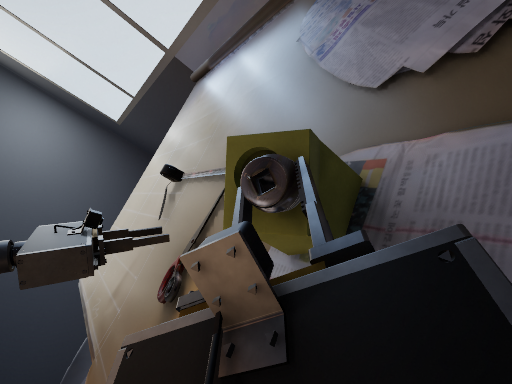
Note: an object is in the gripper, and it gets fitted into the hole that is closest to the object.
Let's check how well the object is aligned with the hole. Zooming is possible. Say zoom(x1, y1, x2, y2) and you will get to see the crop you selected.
zoom(220, 100, 390, 270)
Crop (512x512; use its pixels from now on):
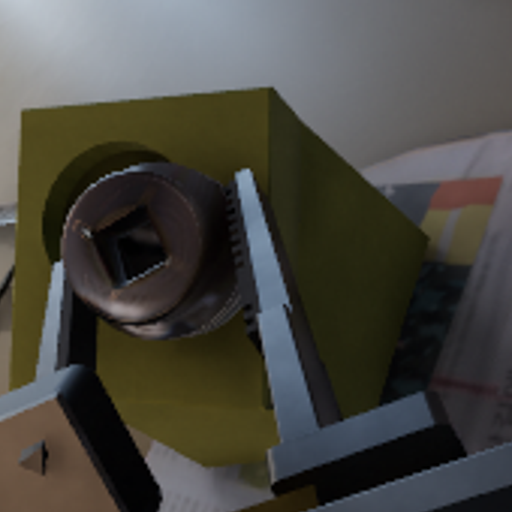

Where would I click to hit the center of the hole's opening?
[113, 221]

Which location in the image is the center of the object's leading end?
[180, 255]

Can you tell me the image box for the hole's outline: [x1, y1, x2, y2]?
[41, 141, 191, 302]

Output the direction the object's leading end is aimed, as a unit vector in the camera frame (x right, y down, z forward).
[0.37, 0.02, 0.93]

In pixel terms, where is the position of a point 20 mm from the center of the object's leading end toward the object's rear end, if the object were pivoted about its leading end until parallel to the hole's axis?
[152, 246]

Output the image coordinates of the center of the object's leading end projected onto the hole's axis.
[110, 220]

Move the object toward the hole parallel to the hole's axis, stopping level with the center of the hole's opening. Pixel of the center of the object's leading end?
[183, 256]

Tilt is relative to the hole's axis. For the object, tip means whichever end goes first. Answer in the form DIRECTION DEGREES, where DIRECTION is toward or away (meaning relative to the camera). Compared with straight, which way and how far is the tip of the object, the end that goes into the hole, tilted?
away 3

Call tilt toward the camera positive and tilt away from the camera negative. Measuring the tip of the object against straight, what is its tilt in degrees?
-3°

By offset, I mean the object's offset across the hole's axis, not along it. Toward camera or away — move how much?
22.6 mm away from the camera.

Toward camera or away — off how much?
22.6 mm toward the camera.
